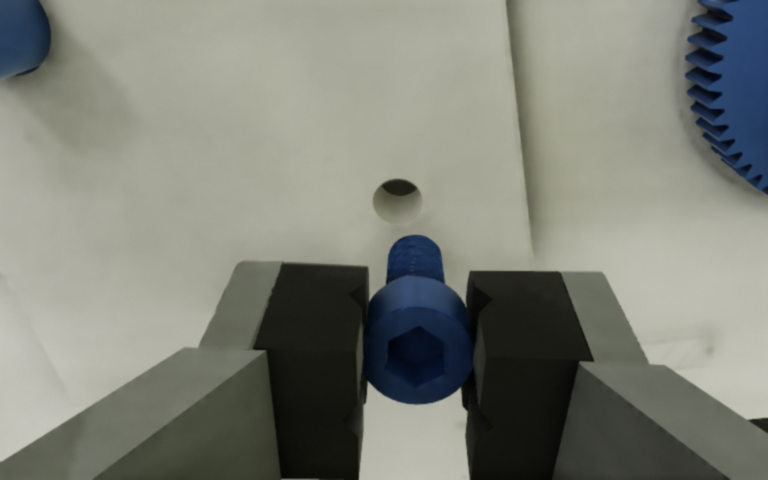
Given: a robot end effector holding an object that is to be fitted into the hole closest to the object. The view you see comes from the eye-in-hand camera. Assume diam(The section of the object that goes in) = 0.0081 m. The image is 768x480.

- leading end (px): (414, 257)
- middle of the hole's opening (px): (397, 202)
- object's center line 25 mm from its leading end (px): (416, 343)
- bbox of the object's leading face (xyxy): [388, 232, 441, 281]
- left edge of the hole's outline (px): (373, 201)
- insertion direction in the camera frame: [0.05, -0.46, 0.89]
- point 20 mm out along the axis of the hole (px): (393, 255)
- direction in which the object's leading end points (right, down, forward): [0.04, -0.36, 0.93]
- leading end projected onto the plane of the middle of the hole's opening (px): (415, 202)

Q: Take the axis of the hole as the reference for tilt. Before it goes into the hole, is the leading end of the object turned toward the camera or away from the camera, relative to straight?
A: away

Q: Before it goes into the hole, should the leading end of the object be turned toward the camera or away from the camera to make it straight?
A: toward

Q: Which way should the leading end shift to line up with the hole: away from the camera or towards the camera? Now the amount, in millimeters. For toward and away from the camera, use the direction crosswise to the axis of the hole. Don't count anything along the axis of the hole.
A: away, 0.3 mm
